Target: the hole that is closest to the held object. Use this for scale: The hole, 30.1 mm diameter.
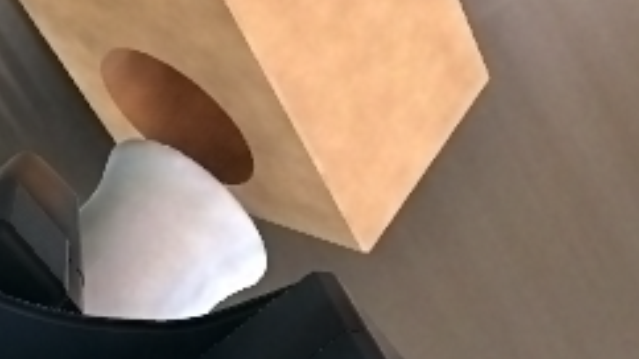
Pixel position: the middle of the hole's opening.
[174, 118]

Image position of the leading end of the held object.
[188, 210]

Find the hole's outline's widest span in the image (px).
191 px

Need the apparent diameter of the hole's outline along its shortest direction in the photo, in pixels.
75 px

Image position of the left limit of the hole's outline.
[101, 57]

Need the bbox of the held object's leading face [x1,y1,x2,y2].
[114, 137, 267, 280]

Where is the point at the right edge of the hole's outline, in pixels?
[249, 180]

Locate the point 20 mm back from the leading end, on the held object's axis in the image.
[103, 305]

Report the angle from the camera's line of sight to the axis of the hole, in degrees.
67°

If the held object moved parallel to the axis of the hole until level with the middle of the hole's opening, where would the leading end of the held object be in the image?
[226, 161]

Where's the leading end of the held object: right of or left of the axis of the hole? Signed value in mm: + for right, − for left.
11

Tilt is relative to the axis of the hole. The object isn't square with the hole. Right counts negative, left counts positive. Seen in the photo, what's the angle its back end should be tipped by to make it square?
-3°

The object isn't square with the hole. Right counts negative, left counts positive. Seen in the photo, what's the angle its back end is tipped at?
3°

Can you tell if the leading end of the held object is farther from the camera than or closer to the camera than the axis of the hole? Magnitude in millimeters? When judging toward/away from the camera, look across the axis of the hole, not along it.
0 mm

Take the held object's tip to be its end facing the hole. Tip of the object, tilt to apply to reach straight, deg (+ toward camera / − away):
5°

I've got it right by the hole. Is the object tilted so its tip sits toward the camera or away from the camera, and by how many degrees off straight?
Tip away from the camera, 5°
